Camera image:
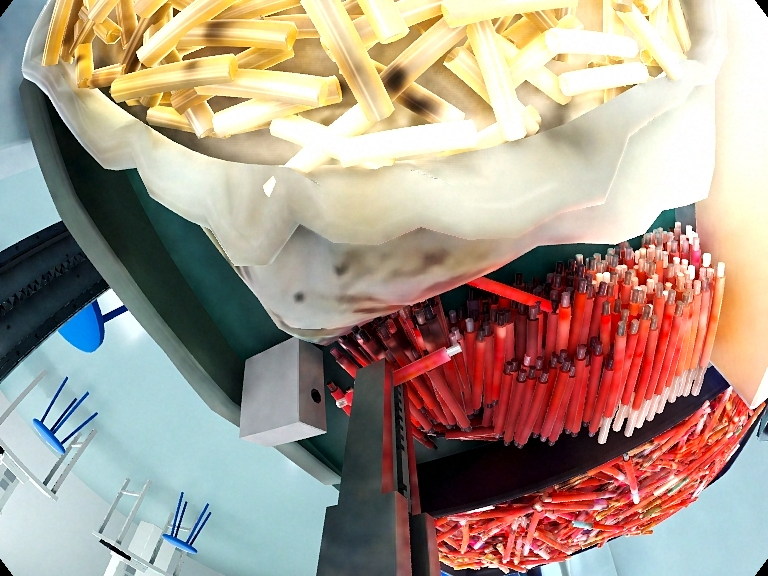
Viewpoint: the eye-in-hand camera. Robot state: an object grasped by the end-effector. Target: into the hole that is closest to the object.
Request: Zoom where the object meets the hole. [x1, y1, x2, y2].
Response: [280, 360, 380, 460]
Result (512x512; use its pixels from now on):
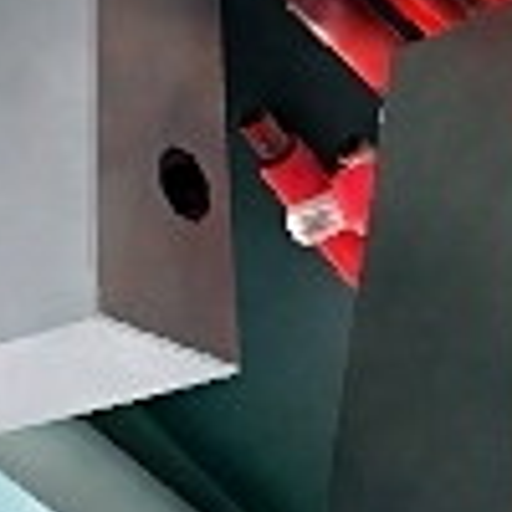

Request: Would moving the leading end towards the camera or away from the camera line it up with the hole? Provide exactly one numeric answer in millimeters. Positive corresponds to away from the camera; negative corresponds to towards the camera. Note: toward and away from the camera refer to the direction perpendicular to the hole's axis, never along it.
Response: 4.7

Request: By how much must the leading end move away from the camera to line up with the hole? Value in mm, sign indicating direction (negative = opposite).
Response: 4.7

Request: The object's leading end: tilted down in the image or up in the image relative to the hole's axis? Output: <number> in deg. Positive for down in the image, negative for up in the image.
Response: 4

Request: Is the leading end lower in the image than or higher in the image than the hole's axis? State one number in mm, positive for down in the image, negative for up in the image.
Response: 6.1

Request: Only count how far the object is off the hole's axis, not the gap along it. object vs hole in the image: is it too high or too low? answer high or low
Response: low
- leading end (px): (294, 228)
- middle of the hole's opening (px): (184, 184)
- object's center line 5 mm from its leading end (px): (348, 205)
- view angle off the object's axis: 63 degrees
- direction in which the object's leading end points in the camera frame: [-0.86, 0.48, 0.19]
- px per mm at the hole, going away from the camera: 6.8
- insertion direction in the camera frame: [-0.87, 0.42, 0.27]

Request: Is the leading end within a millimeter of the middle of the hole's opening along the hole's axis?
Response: no
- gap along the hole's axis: 11.3 mm
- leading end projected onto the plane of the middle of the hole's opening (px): (179, 265)
